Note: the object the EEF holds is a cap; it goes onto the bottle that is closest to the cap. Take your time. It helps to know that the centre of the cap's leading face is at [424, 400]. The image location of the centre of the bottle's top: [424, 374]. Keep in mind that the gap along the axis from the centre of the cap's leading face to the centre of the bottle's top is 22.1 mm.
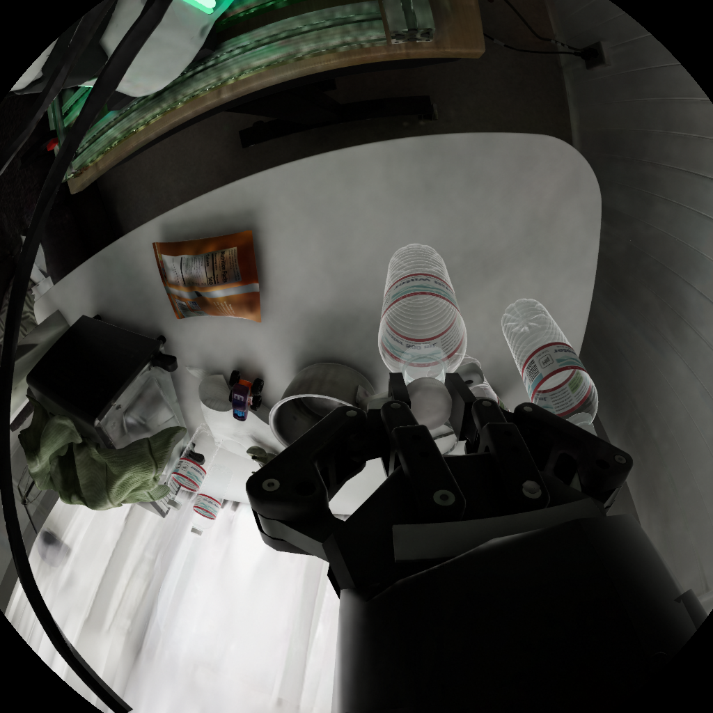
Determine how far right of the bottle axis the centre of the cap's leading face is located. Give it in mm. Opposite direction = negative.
-0.6
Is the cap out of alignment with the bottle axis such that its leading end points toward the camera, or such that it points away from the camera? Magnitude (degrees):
18.2 degrees away
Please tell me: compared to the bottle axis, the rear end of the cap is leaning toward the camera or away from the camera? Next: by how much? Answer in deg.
18.2 degrees toward
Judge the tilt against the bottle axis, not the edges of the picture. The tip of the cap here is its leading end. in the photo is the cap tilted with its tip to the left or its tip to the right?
left
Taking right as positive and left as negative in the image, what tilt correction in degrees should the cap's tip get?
9.3°
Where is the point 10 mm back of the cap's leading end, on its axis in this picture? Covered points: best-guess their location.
[427, 409]
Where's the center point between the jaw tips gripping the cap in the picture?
[422, 387]
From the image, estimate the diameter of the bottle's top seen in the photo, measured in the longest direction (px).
47
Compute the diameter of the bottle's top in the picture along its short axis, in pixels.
35
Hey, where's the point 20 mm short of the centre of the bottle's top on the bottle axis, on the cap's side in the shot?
[425, 397]
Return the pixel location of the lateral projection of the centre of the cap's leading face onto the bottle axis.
[425, 400]
